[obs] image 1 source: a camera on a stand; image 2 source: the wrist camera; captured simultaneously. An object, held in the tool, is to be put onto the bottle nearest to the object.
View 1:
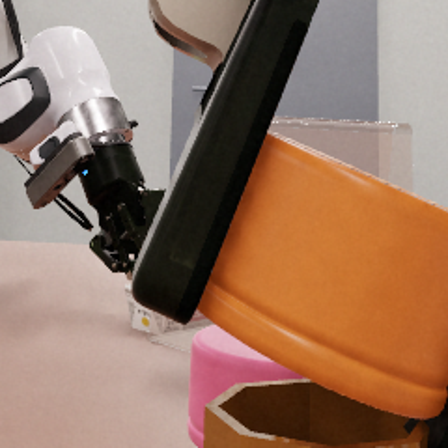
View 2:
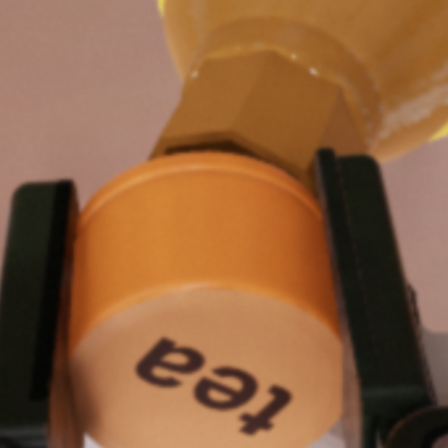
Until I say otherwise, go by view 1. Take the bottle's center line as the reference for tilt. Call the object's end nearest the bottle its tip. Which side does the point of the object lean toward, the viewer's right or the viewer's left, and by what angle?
The viewer's left, 21.5°
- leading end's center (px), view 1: (305, 350)
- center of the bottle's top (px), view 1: (320, 410)
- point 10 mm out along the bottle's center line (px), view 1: (320, 316)
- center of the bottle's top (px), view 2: (231, 210)
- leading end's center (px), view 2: (200, 246)
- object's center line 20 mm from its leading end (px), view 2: (208, 383)
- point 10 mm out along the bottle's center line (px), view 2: (204, 268)
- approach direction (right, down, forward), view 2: [0.36, -0.56, 0.75]
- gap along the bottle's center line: 6.4 mm
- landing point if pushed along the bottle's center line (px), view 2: (218, 210)
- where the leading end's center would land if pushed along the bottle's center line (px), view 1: (305, 411)
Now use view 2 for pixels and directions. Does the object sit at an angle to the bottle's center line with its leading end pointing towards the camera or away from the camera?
away
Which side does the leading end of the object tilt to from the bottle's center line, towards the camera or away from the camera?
away
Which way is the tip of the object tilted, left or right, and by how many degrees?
Left, 20.3 degrees
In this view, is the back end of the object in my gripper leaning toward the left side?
No
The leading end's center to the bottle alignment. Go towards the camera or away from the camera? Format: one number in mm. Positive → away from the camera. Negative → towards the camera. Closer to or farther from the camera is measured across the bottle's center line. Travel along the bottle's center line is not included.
-1.0
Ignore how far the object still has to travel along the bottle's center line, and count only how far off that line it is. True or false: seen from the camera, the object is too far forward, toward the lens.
False
